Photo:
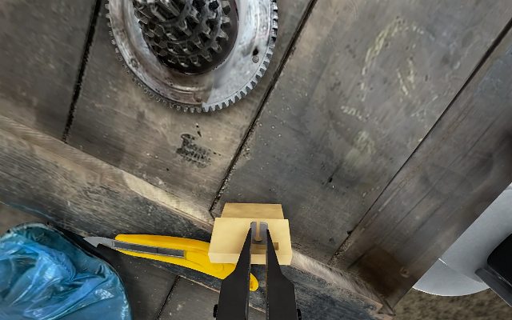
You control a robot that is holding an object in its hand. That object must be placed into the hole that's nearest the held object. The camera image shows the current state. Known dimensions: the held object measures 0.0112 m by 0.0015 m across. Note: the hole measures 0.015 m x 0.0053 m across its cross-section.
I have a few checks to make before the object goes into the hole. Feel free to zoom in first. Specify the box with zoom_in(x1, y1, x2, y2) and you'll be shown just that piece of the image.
zoom_in(210, 200, 310, 300)
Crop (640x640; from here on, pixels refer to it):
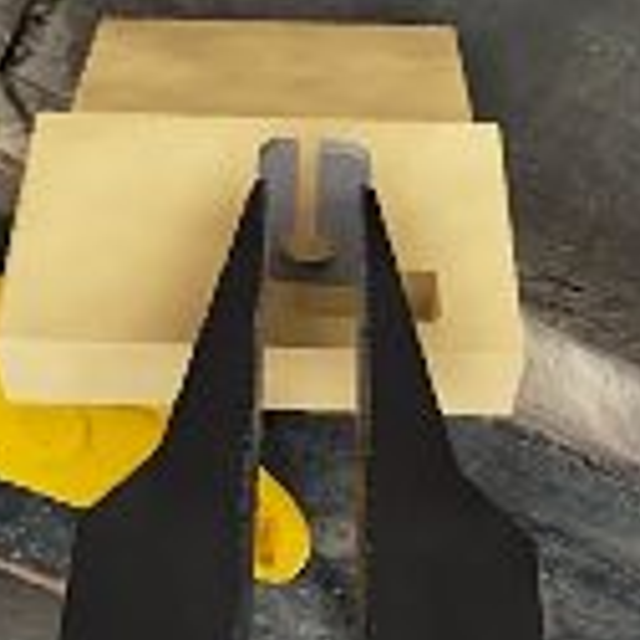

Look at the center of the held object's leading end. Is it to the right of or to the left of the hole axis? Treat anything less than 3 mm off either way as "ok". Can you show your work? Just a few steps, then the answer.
Leading end at [313, 279], hole at [366, 293]
Gap along the axis ≈ 1.2 mm
Pushed straight in, it lands at [312, 285]
Its miss has a component of 54.5 px to the left
Scale that way ≈ 9.64 px/mm
Offset = 54.5 / 9.64 = 5.7 mm
=> Left

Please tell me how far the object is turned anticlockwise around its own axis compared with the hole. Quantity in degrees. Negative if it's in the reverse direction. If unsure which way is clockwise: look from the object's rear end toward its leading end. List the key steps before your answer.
Across its leading end, its midline runs from [261, 275] to [364, 283]
Matched to the hole, that would run from [261, 278] to [364, 280]
So it's rolled about 4° clockwise
=> -4

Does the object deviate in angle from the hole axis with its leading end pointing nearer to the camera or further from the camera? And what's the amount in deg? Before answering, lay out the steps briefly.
If it were straight, the object would be seen about 28° from end-on
It's seen about 39° from end-on
Its rear end leans 39 - 28 = 11° further from the camera, so its leading end points nearer to the camera
=> 11° nearer
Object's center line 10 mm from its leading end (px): [313, 211]
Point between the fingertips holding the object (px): [314, 176]
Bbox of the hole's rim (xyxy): [293, 266, 441, 320]
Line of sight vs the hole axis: 28°
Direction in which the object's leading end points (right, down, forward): [0.00, 0.88, 0.48]
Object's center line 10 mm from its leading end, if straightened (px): [315, 227]
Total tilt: 11°
